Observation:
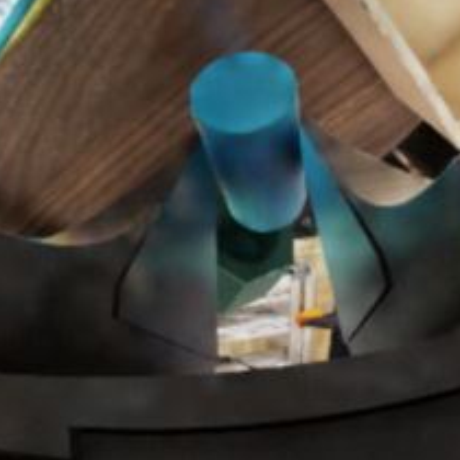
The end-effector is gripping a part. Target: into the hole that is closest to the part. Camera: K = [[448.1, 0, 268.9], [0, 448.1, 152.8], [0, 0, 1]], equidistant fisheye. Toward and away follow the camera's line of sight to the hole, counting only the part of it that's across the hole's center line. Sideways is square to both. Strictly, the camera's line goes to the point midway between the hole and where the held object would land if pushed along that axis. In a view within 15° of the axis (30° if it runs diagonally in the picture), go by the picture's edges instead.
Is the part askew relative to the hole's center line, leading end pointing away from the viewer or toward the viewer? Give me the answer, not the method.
Away
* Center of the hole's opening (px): (246, 230)
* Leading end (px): (266, 196)
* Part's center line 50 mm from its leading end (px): (247, 111)
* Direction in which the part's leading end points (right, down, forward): [0.10, 0.56, 0.82]
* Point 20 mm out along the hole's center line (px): (259, 207)
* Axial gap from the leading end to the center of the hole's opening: 29.6 mm
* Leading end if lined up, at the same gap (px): (266, 194)
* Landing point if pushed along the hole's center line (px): (246, 232)
